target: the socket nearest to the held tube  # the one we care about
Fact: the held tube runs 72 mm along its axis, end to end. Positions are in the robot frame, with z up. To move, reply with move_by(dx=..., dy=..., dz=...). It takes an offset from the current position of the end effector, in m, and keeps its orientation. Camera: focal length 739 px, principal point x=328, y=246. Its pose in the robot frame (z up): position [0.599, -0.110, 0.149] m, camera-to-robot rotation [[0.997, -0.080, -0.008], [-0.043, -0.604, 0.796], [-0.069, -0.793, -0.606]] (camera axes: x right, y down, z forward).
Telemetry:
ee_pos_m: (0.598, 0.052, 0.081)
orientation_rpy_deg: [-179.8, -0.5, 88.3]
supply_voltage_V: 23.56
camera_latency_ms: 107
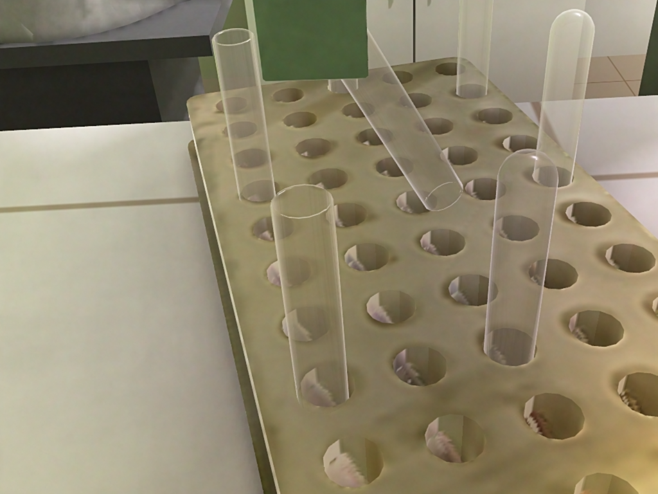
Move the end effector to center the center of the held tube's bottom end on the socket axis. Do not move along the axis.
move_by(dx=0.000, dy=-0.001, dz=0.000)
